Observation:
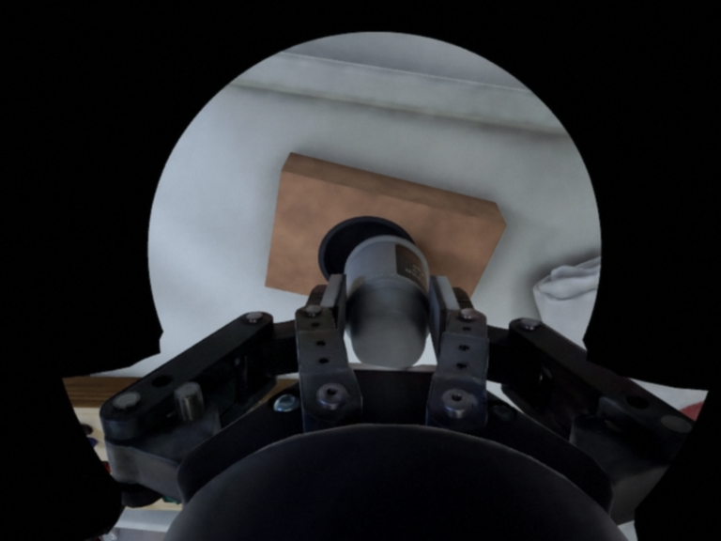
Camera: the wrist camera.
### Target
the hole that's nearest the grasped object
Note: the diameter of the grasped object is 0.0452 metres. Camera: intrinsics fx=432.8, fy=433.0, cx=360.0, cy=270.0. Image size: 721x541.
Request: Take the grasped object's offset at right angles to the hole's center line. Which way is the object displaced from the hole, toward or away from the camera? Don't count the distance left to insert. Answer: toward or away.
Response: away
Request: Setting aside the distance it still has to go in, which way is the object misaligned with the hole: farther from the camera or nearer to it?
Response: Farther
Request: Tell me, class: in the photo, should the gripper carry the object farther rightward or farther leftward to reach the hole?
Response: It should carry it farther leftward.
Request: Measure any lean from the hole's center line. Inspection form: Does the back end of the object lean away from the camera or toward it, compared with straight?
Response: The back end leans 13° toward the camera.
